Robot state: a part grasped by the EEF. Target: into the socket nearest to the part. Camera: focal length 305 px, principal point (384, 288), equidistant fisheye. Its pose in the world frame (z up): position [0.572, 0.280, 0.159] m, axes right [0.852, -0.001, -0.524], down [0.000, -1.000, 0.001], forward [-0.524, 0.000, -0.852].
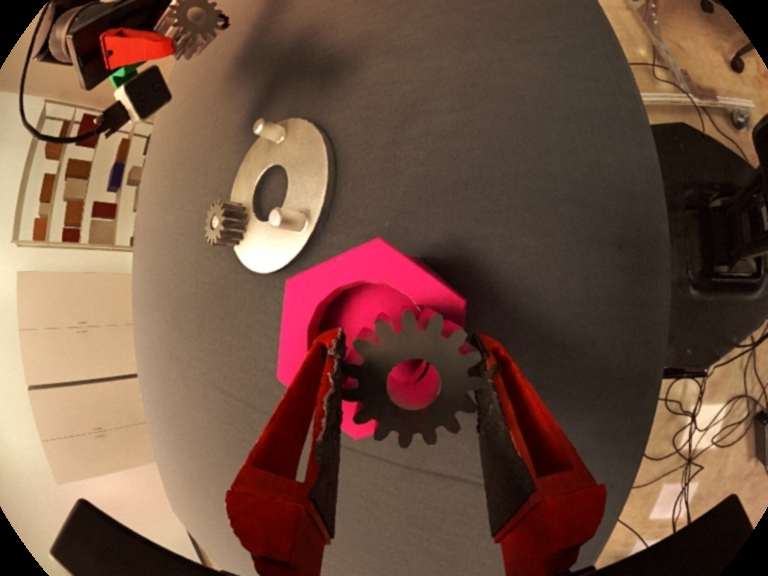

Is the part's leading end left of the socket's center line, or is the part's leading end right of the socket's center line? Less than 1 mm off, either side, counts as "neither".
right
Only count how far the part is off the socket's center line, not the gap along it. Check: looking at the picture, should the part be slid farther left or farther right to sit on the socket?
Farther left
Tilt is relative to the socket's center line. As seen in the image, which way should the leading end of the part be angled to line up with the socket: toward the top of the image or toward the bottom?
bottom
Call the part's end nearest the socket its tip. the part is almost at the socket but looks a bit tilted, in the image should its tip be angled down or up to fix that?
its tip should be angled down.
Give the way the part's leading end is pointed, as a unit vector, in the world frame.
[-0.51, -0.01, -0.86]
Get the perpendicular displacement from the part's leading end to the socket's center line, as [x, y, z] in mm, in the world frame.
[-14.1, 7.0, 6.8]
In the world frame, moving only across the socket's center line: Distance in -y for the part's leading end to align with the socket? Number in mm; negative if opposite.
-7.0
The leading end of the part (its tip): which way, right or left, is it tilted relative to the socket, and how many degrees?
Left, 3.5°
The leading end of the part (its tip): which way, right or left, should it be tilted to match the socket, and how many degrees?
Right, 3.5°
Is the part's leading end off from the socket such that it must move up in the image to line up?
yes
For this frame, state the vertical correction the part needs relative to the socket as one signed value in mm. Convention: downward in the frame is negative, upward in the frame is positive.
+7.0 mm
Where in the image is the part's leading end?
(408, 363)
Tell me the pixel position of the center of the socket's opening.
(366, 343)
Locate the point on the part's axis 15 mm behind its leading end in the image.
(411, 374)
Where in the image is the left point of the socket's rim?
(306, 341)
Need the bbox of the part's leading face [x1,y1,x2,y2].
[351, 305, 465, 415]
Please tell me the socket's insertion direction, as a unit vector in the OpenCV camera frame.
[0.08, 0.05, 1.00]
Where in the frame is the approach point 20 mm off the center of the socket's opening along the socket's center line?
(357, 352)
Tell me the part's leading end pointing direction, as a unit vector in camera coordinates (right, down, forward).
[0.02, 0.01, 1.00]
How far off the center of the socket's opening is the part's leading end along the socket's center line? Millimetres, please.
Can't tell exactly from nearly end-on: probably 0 to 8 mm. A side view would settle it.
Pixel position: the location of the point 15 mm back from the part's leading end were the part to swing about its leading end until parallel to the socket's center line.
(408, 372)
